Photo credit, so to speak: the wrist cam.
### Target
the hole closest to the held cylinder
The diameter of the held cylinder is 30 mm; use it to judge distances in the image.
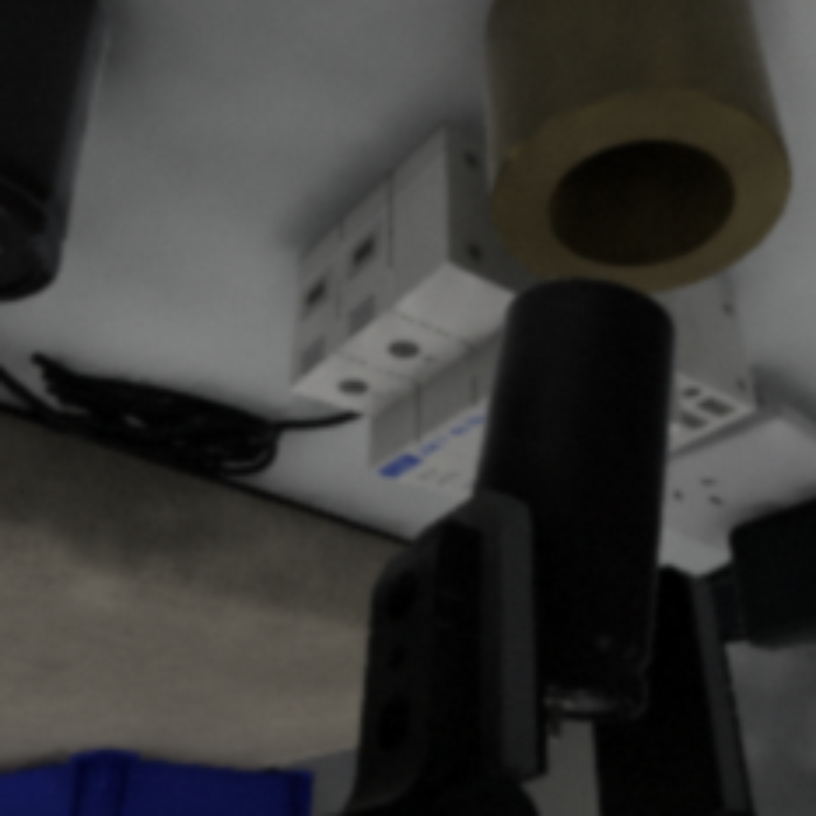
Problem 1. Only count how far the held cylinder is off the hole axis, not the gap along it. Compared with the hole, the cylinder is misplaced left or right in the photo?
Left

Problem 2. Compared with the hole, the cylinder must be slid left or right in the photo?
Right

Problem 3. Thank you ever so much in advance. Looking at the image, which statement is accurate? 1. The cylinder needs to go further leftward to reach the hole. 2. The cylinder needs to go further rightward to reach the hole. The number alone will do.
2

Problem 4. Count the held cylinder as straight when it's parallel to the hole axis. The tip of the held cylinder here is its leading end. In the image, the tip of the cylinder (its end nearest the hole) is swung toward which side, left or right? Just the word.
right

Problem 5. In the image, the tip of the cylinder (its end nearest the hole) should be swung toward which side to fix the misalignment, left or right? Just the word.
left

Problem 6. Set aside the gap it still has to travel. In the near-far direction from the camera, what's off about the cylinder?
It's too far from the camera.

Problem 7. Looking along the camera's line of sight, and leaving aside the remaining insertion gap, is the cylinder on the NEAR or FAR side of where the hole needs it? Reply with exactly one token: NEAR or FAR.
FAR
